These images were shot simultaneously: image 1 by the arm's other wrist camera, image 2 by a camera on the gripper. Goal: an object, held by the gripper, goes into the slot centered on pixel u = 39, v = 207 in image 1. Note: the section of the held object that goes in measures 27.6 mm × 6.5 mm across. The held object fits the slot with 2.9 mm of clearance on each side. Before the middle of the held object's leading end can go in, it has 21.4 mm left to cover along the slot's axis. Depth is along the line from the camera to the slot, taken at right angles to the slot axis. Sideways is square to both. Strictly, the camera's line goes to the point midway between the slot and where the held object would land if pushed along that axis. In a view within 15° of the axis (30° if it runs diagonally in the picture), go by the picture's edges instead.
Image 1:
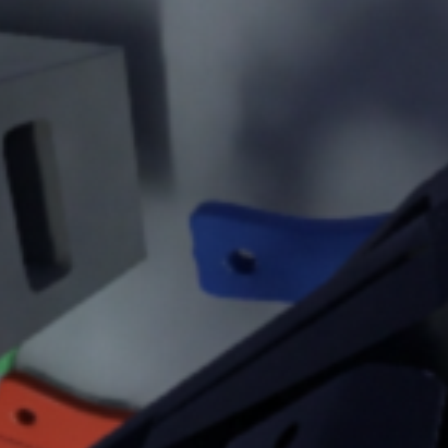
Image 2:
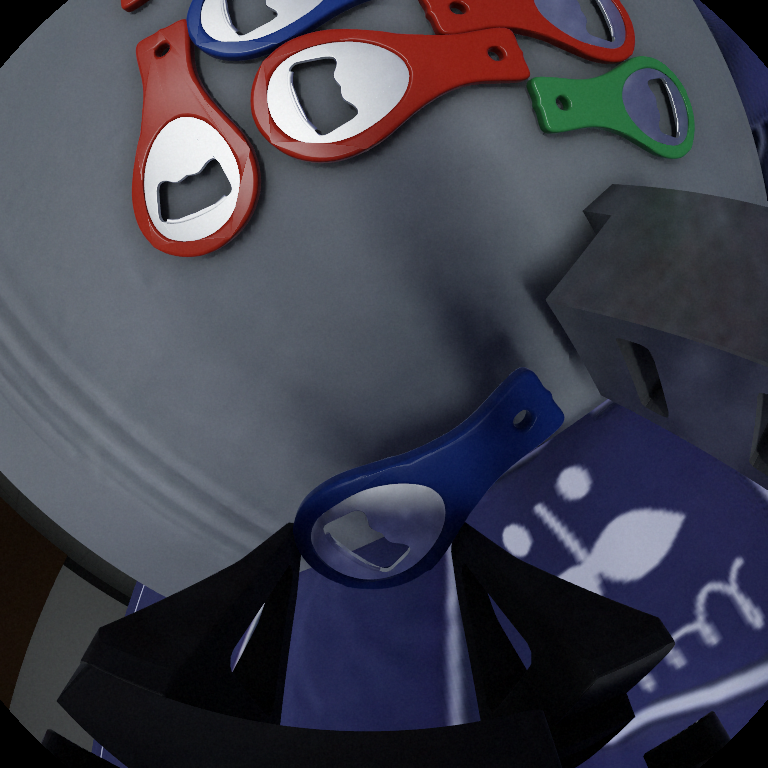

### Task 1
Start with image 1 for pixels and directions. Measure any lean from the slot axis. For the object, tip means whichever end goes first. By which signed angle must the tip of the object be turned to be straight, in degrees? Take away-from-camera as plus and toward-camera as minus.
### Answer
+7°
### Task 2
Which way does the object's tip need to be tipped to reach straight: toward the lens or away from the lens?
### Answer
Away from the lens, by 7°.
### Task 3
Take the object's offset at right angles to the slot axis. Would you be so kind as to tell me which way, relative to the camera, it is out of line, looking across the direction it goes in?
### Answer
Away from the camera
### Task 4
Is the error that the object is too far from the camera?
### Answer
Yes
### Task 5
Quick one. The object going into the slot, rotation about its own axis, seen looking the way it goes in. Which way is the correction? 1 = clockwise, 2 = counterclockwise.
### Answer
1
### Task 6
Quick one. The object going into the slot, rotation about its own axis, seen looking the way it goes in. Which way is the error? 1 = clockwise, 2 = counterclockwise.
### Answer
2
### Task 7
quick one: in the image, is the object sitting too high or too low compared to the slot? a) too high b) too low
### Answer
b
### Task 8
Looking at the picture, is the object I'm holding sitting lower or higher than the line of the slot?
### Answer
lower
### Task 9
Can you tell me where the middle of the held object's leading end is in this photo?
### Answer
(195, 247)
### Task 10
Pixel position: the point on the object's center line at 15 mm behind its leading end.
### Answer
(263, 256)
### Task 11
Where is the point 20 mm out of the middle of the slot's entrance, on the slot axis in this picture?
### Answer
(131, 223)
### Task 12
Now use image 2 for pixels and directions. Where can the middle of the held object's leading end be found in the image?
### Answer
(548, 390)
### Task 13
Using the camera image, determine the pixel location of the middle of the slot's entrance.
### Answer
(646, 381)
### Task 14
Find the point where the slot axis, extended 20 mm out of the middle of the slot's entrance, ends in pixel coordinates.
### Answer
(607, 435)
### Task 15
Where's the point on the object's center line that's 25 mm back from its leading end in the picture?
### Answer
(484, 448)
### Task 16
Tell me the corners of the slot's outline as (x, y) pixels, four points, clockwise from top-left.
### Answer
(614, 336), (650, 347), (670, 420), (642, 405)
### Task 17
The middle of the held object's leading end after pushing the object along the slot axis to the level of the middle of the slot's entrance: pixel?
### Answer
(590, 337)
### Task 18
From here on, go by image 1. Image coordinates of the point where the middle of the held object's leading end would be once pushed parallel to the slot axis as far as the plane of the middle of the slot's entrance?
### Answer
(107, 231)
